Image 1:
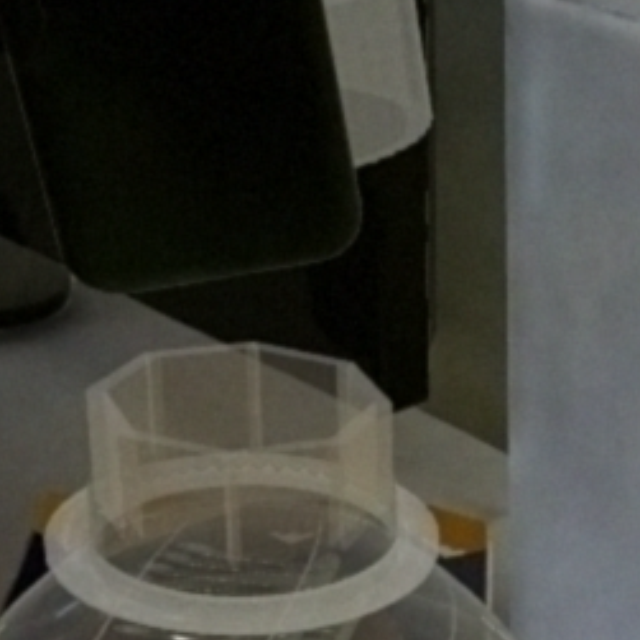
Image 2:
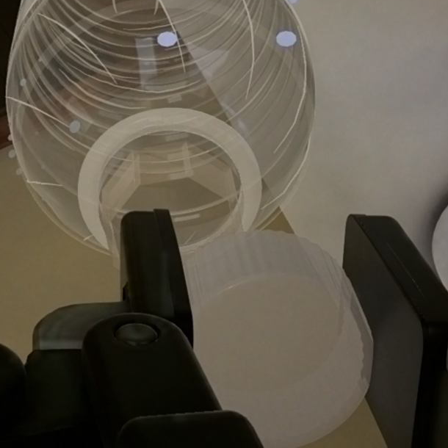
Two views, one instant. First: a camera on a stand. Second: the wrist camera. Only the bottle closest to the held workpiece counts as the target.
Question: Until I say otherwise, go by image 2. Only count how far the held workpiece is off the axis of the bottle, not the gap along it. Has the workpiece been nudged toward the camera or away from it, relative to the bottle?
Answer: Away from it
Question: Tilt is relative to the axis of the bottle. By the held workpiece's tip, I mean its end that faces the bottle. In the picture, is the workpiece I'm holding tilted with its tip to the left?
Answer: Yes
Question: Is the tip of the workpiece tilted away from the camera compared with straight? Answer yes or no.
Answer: yes
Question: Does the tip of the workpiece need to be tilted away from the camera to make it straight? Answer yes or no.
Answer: no
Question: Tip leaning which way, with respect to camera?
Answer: Away from the camera.
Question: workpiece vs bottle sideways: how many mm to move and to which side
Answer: 11 mm, left
